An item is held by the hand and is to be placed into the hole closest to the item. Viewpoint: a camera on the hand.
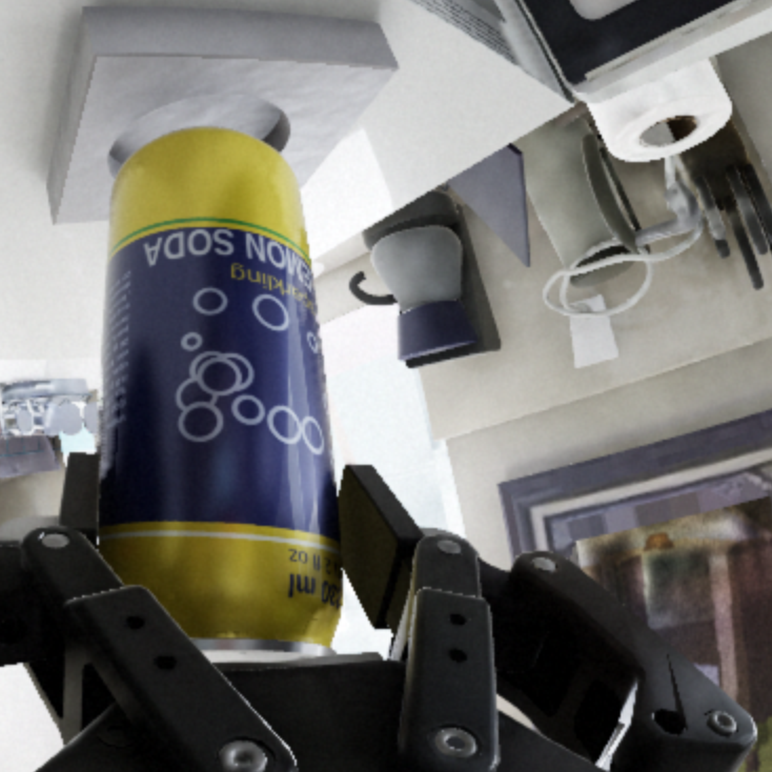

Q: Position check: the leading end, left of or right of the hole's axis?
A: left
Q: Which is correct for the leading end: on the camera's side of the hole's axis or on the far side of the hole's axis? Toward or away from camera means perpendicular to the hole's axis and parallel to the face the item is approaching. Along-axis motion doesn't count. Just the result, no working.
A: camera's side
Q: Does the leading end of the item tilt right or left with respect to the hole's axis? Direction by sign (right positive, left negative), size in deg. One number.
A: +8
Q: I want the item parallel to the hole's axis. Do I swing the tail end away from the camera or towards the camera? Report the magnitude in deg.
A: away, 18 deg
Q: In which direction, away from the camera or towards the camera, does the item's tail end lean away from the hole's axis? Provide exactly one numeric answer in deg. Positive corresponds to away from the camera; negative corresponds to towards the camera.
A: -18
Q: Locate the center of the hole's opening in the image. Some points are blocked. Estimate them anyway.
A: [200, 149]
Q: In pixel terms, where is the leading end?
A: [204, 184]
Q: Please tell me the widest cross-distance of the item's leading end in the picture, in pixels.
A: 163 px
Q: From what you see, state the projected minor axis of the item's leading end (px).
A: 114 px
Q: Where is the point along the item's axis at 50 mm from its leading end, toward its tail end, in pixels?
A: [210, 312]
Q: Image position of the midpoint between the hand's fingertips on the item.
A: [216, 491]
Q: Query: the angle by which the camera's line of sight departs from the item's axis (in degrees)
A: 45 deg
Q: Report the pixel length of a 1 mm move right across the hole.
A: 3.0
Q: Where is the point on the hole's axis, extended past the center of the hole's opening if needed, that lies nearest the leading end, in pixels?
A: [212, 196]
